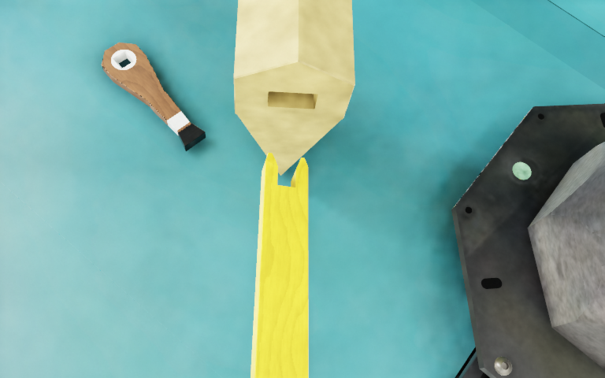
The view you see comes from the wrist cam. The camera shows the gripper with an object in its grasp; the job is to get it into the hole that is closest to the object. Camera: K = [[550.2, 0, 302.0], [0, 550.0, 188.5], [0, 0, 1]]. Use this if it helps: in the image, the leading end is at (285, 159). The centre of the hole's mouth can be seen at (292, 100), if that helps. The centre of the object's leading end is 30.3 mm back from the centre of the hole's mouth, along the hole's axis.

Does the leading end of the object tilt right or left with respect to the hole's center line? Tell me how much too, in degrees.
0°
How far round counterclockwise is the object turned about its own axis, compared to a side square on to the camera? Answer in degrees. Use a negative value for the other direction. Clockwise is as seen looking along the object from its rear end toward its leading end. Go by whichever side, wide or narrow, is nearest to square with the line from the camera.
-12
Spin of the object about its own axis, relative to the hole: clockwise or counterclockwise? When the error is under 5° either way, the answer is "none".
Clockwise
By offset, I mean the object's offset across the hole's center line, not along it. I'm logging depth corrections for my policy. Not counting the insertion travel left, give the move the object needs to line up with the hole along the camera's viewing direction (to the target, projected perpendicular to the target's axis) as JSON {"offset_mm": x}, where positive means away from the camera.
{"offset_mm": 2.3}
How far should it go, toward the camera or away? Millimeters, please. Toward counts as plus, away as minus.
-2.3 mm
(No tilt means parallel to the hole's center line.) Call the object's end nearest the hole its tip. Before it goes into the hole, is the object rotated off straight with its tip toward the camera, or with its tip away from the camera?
It's rotated with its tip away from the camera.
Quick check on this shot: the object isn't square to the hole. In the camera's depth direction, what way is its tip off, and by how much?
Away from the camera, 11°
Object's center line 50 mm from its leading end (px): (282, 267)
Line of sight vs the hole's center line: 58°
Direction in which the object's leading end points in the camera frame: [0.00, -0.84, 0.55]
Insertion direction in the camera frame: [0.00, -0.92, 0.38]
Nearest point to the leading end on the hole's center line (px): (291, 161)
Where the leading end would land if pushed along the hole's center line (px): (286, 97)
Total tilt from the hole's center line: 11°
